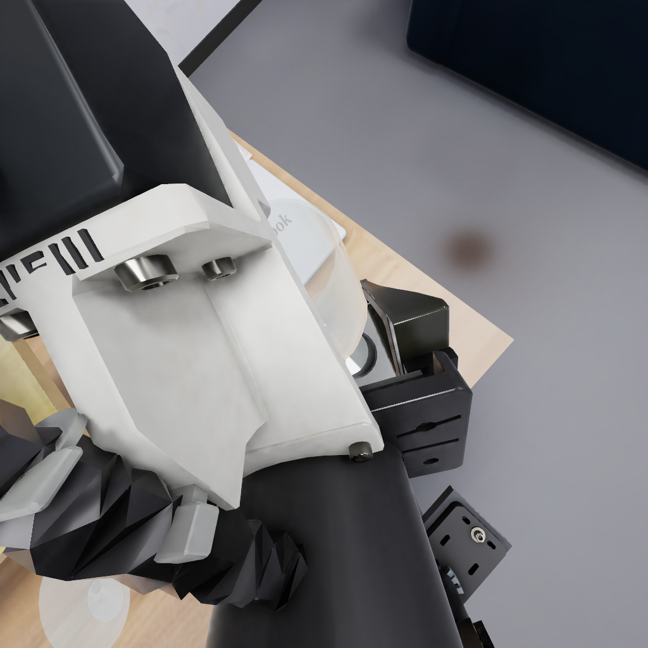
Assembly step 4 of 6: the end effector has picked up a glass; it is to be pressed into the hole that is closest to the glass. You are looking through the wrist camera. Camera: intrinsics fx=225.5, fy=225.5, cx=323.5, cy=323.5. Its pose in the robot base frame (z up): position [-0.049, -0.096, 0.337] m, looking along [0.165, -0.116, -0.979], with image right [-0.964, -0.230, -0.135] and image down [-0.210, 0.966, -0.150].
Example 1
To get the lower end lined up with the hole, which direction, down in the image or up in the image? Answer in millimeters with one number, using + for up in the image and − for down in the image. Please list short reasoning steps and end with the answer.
Lower end at [343, 351], hole at [352, 354]
Gap along the axis ≈ 12.3 mm
Pushed straight in, it lands at [343, 351]
Its miss has a component of 2.2 px up in the image
Scale that way ≈ 0.79 px/mm
Offset = 2.2 / 0.79 = 2.8 mm
=> -2.8

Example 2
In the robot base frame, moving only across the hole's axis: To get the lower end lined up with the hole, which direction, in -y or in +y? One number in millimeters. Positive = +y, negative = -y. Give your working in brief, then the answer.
Move right ≈ 10.5 mm, along [-0.97, -0.23, 0.00]
Move down in the image ≈ 2.8 mm, along [-0.23, 0.97, 0.00]
y: 10.5 × -0.23 + 2.8 × 0.97 = 0.3 mm
=> 0.3

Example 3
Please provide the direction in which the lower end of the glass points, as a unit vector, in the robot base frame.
[-0.14, 0.12, -0.98]

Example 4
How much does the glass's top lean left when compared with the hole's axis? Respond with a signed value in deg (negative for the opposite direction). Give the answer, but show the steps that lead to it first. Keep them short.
Lower end at [343, 351]
50 mm back along its center line: [335, 342]
If it were straight, that would be at [340, 350]
The difference has a component of 5.4 px left
At about 0.98 px/mm, that's 5.4 / 0.98 = 5.5 mm
Its top leans asin(5.5 / 50) = 6° that way, so its lower end points right
=> 6

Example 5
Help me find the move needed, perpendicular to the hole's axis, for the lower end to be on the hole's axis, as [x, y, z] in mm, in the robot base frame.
[-10.9, 0.2, 0.0]

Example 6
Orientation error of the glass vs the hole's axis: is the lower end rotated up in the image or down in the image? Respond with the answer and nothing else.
Down

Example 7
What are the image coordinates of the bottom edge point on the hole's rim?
[352, 379]

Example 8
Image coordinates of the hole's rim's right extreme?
[377, 353]

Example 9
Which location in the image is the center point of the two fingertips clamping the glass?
[309, 307]

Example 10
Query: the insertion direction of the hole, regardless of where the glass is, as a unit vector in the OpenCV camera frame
[0.14, 0.15, 0.98]

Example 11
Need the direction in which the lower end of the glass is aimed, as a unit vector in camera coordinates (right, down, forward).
[0.24, 0.30, 0.92]

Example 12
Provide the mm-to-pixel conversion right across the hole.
0.8

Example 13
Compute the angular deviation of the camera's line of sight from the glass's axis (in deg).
14°
